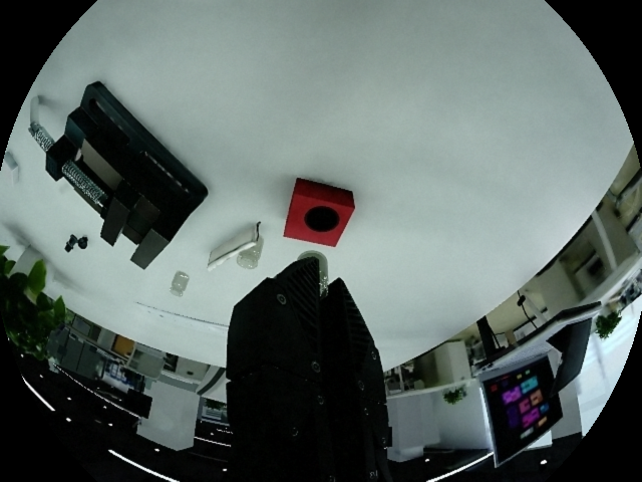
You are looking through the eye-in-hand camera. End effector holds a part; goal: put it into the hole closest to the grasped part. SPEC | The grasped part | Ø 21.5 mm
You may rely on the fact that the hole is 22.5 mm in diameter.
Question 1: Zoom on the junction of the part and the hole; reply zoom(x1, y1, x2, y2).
zoom(250, 200, 360, 310)
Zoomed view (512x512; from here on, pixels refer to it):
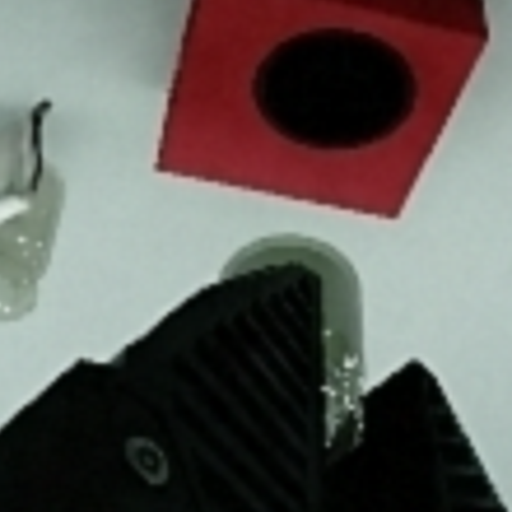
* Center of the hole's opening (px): (334, 92)
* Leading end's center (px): (289, 290)
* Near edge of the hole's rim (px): (337, 37)
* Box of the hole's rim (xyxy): [263, 37, 406, 143]
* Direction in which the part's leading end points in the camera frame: [-0.01, -0.55, 0.84]
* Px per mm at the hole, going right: 6.3
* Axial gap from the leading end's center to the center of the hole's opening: 29 mm
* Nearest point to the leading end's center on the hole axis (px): (332, 232)
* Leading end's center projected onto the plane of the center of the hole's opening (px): (296, 152)

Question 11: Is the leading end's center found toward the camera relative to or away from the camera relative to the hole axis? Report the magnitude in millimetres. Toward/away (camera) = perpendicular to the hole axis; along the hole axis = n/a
Away, 14 mm

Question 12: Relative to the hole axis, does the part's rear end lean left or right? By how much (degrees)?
Right, 1°

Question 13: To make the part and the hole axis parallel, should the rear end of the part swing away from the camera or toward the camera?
Away

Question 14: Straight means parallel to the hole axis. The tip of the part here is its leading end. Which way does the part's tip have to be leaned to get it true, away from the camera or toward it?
Toward

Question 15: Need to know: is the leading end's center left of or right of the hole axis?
Left

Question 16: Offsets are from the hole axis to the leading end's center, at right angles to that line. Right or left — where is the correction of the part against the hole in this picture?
Right
